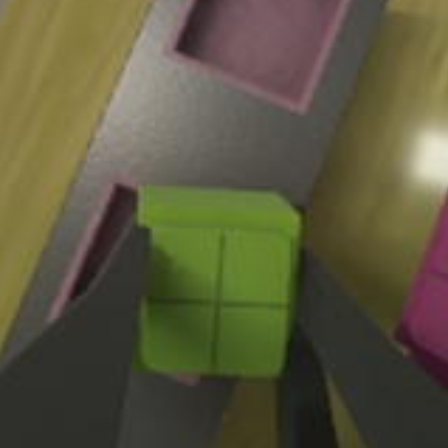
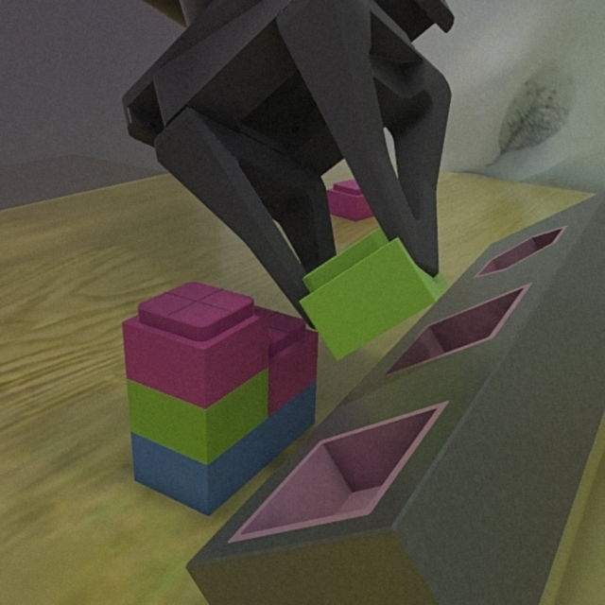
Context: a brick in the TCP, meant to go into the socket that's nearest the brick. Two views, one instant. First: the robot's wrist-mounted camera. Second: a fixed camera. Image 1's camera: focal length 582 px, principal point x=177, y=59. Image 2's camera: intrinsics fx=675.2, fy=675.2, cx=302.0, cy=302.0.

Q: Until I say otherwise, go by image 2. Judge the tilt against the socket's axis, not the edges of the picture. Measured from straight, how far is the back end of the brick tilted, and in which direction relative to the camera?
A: 6°, away from the camera
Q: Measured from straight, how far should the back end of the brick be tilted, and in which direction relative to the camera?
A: 6°, toward the camera
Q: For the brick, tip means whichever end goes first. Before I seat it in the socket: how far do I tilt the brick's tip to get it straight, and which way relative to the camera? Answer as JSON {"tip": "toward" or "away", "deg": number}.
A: {"tip": "away", "deg": 6}
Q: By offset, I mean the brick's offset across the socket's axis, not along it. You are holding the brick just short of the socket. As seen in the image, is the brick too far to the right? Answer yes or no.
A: No
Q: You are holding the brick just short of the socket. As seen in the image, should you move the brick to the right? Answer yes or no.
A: Yes
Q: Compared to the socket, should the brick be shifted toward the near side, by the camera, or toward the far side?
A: Toward the far side, 5.1 mm.
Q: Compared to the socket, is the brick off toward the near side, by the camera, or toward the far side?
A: Toward the near side, 5.1 mm.
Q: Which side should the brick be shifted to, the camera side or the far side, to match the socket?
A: The far side, 5.1 mm.
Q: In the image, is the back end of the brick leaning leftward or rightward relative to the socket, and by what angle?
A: Leftward, 2°
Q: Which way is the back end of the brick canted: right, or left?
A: It's canted left.
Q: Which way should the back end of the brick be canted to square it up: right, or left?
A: It should be canted right.
